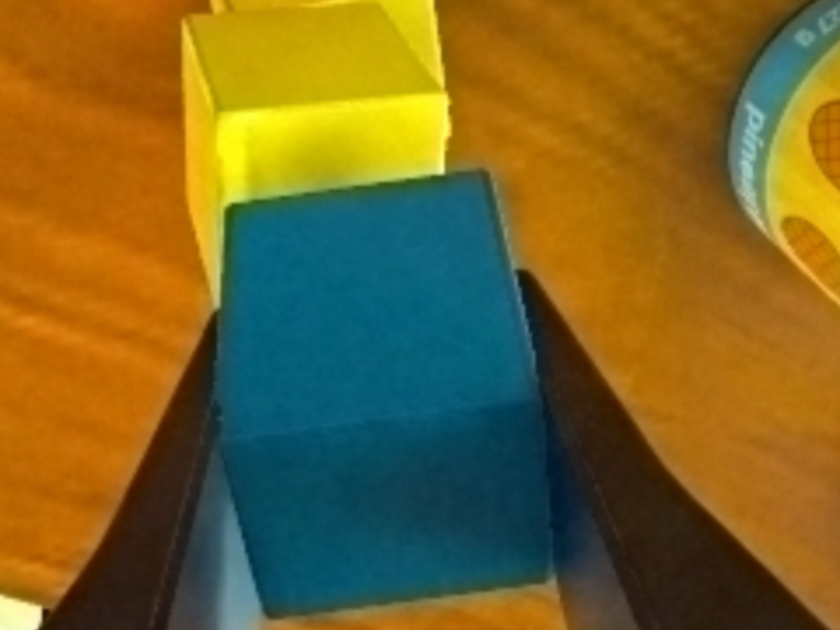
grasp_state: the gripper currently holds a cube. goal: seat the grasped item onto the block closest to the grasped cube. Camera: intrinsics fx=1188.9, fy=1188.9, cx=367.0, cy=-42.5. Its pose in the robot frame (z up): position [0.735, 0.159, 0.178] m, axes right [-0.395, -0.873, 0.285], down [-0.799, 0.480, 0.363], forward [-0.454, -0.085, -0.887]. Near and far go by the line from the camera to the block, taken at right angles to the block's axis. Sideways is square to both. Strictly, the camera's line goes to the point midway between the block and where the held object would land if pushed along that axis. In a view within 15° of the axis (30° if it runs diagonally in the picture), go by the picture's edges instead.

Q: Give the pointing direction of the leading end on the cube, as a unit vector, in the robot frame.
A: [0.07, -0.27, -0.96]

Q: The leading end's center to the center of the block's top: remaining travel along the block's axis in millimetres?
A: 13.8 mm

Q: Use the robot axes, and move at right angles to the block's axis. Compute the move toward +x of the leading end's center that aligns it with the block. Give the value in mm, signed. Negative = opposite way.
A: 0.1

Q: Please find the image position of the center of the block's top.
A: (335, 213)

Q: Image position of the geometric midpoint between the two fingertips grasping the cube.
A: (366, 306)

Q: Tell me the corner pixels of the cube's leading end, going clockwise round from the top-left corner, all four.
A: (222, 200), (491, 163), (507, 347), (268, 380)

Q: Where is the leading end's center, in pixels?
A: (373, 278)

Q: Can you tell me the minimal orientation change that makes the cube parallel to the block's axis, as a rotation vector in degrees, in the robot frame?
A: [16, 4, 0]

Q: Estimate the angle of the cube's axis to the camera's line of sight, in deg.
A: 48°

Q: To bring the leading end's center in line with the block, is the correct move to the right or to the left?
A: left

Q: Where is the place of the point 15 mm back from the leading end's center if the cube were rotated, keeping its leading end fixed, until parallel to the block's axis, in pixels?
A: (415, 367)

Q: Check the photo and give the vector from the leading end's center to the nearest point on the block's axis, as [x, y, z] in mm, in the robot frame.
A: [0.1, 0.7, 0.0]

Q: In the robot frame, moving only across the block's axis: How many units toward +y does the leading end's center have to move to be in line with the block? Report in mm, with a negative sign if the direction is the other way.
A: 0.7

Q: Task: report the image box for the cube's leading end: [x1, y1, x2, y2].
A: [222, 163, 507, 380]

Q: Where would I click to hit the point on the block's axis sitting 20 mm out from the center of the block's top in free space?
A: (383, 315)

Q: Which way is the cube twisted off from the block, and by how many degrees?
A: Counterclockwise, 10°

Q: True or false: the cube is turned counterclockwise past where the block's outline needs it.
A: True

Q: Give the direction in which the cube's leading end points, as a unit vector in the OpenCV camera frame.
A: [-0.07, -0.53, 0.84]

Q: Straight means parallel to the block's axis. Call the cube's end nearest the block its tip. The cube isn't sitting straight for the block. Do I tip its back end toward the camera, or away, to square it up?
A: Toward

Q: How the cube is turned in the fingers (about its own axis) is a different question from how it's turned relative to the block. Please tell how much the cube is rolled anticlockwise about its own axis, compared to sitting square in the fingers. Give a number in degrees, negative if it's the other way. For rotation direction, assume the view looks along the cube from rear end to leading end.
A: 1

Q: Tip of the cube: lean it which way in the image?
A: Left

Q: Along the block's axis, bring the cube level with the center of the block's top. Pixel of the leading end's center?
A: (340, 210)

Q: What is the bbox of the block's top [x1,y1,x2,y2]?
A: [214, 87, 452, 335]
